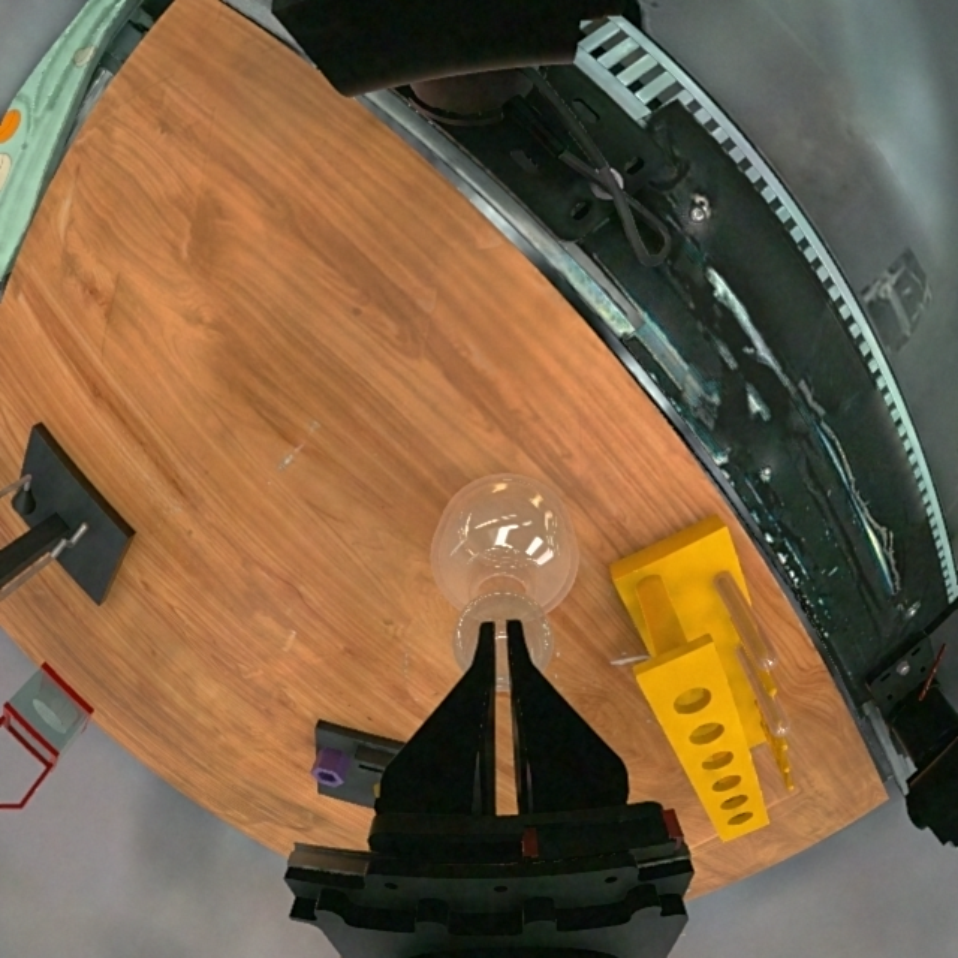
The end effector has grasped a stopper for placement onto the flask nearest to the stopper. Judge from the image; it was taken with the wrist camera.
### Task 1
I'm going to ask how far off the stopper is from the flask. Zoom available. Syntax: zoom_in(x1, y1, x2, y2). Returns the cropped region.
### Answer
zoom_in(390, 520, 630, 760)
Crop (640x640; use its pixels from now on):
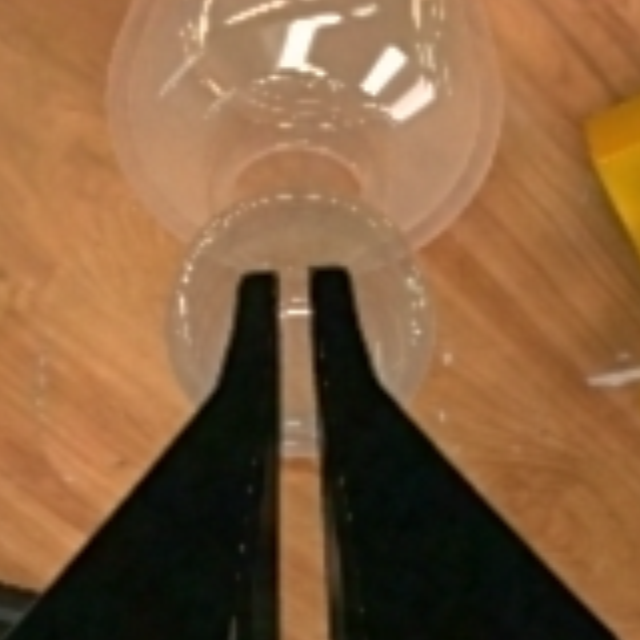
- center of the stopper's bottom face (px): (300, 309)
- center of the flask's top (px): (297, 209)
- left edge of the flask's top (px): (208, 203)
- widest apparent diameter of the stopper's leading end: 260 px
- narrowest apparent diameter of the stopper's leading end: 242 px
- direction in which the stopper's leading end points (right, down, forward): [0.05, 0.04, 1.00]
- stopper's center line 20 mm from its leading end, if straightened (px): (293, 400)
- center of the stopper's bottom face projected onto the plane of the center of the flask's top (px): (306, 207)
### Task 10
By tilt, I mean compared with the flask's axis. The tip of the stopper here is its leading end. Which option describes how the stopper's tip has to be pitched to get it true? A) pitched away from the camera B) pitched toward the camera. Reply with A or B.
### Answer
B
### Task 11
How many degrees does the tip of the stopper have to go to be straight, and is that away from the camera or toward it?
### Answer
24°, toward the camera
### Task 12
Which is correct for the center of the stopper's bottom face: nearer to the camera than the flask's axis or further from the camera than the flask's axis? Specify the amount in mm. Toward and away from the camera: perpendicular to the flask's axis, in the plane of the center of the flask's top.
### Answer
0.5 mm nearer
